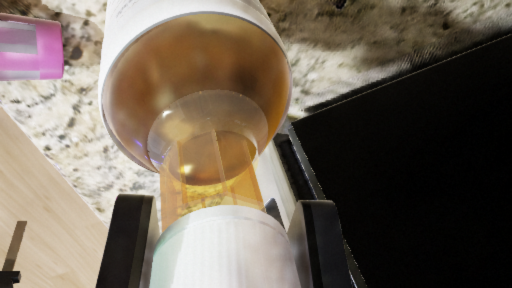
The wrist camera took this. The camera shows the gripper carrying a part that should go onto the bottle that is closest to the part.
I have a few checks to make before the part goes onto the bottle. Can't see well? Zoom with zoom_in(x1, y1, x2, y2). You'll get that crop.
zoom_in(130, 88, 330, 288)
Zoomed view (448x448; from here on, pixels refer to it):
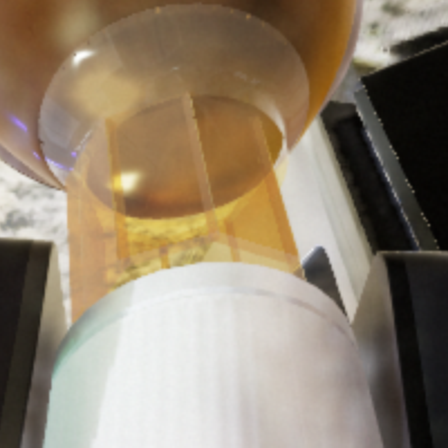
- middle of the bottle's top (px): [197, 317]
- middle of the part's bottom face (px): [208, 376]
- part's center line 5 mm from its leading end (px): [212, 418]
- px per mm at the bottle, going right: 9.6
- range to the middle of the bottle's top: 9.7 cm
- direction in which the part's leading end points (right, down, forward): [-0.14, -0.56, 0.82]
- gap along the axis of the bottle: 0.0074 m
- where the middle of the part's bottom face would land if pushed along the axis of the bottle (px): [197, 316]
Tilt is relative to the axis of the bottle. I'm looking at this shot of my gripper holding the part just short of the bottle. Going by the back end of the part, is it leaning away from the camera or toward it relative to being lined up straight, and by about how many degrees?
Toward the camera, 7°
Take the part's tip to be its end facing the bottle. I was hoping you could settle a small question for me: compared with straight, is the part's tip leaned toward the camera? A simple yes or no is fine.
No
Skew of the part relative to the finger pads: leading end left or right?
left
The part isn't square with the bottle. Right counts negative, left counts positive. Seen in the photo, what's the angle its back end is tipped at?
4°
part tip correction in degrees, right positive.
-4
